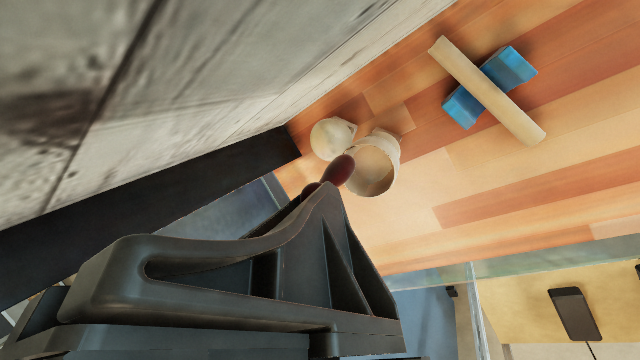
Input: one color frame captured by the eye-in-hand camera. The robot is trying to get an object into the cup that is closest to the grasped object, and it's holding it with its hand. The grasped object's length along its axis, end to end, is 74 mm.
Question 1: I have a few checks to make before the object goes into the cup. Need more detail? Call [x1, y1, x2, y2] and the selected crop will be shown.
[260, 60, 420, 220]
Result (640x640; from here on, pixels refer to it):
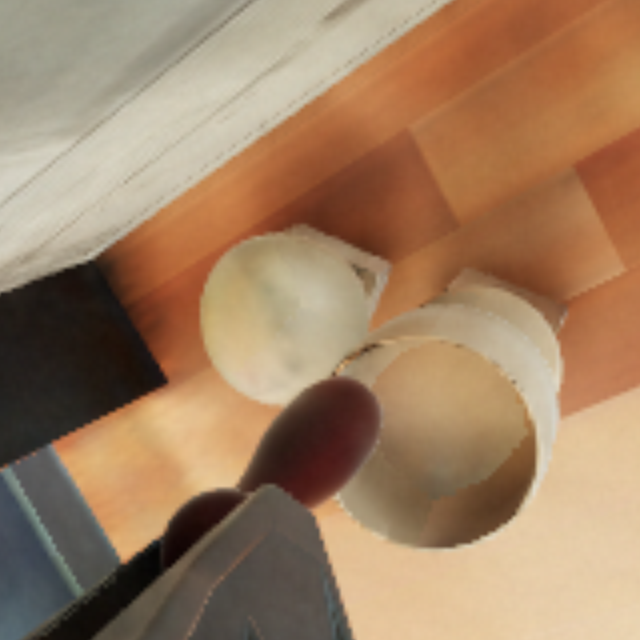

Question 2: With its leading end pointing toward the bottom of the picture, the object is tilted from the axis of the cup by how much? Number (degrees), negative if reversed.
1.0

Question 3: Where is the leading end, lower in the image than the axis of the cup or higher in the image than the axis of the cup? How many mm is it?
Higher, 5 mm

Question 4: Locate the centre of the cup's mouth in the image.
(421, 448)

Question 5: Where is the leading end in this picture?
(343, 415)

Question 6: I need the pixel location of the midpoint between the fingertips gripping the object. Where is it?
(232, 524)

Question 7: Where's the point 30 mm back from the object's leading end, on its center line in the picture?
(295, 468)

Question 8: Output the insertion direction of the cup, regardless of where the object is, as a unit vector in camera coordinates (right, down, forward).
[0.39, -0.38, 0.83]

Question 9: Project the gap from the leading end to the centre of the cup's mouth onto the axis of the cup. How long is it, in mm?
1 mm

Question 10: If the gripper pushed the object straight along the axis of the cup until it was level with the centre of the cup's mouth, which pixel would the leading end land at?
(344, 413)
